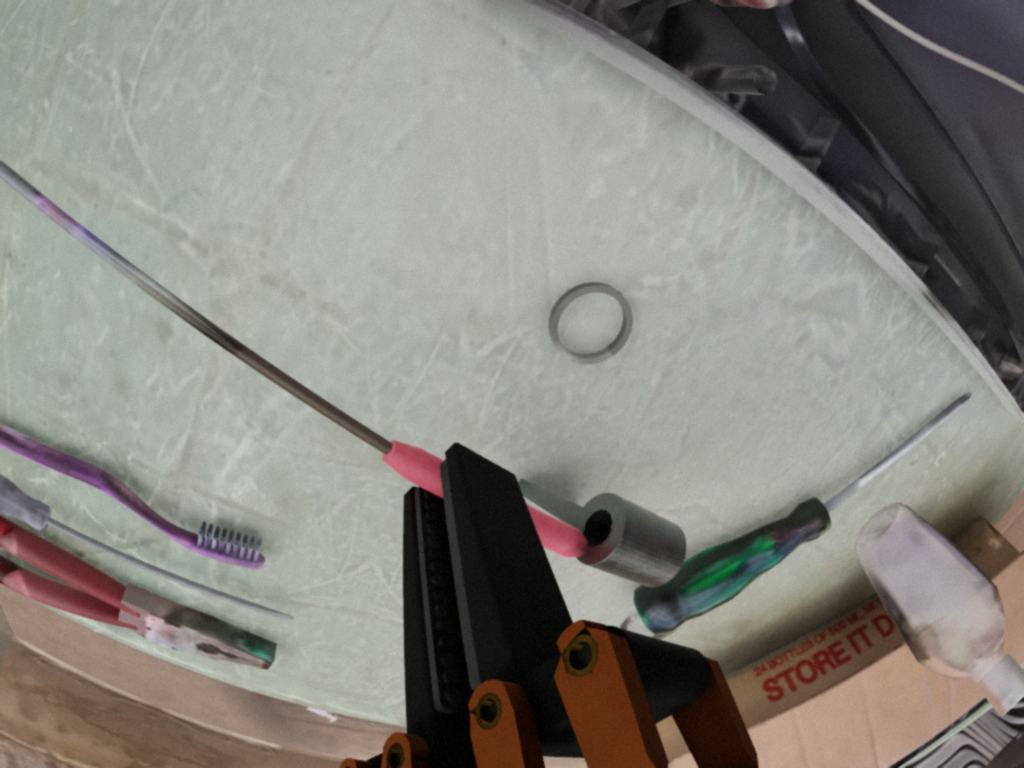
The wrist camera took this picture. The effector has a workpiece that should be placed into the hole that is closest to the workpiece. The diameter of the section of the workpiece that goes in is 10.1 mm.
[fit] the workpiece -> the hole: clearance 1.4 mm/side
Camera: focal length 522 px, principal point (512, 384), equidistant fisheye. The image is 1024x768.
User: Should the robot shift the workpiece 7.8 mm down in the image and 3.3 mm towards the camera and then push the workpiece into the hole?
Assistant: No. That move goes the wrong way. Tilt the workpiece's tail end 4° down in the image and 5° away from the camera, pivoting on its leading end. Shift the workpiece 7.8 mm up in the image and 3.3 mm towards the camera. Then guide it straight in.
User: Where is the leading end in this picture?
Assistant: (579, 546)
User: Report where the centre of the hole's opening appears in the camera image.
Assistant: (597, 528)
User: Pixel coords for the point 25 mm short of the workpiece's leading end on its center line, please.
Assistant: (525, 519)
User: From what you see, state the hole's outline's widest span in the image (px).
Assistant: 40 px
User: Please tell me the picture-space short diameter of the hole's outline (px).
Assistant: 25 px
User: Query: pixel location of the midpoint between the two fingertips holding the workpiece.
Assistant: (460, 494)
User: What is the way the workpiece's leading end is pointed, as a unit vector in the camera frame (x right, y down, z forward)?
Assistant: [0.71, 0.51, 0.48]
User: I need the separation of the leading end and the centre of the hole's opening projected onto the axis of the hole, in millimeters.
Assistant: 1.0 mm
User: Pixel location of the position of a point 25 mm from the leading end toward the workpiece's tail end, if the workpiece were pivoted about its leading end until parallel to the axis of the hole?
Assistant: (518, 522)
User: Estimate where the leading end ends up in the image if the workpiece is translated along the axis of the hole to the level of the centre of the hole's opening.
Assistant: (581, 547)
